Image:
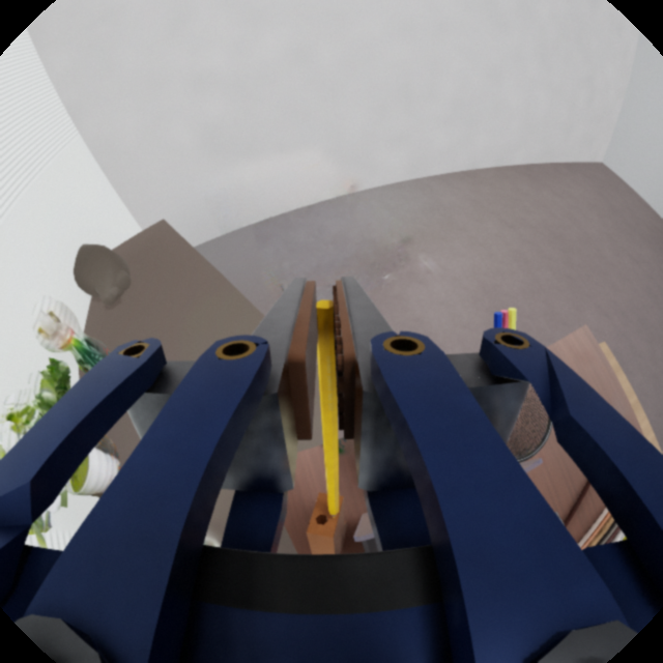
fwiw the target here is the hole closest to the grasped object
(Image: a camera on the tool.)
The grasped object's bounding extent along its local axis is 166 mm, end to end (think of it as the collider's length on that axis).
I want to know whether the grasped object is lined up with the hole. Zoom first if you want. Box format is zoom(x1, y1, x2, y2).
zoom(280, 460, 390, 570)
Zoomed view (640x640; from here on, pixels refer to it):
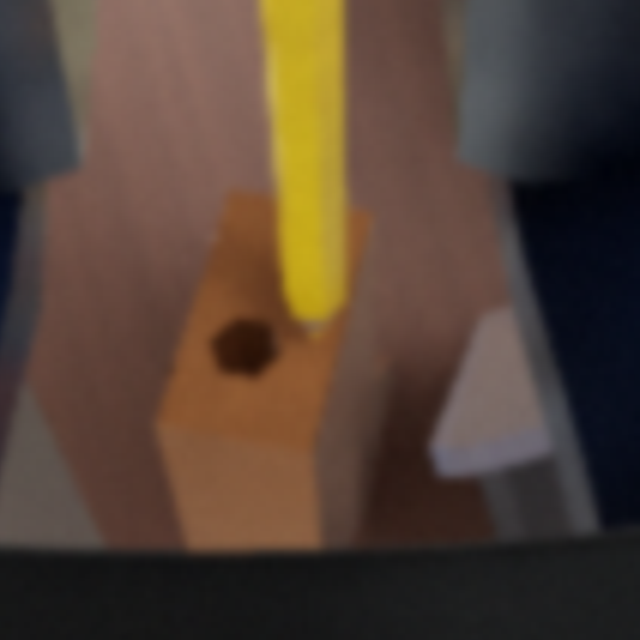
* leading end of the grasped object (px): (317, 333)
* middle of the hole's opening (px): (245, 347)
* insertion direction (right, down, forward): [0.04, 0.90, 0.44]
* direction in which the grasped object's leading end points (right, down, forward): [0.03, 0.86, 0.51]
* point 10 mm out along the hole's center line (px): (240, 311)
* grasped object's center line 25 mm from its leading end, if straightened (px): (309, 235)
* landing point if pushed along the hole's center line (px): (317, 341)
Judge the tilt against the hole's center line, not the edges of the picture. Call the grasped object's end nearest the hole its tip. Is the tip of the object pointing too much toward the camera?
No
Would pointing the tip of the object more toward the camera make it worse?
No
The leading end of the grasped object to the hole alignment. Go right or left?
left
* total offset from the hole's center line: 9.0 mm
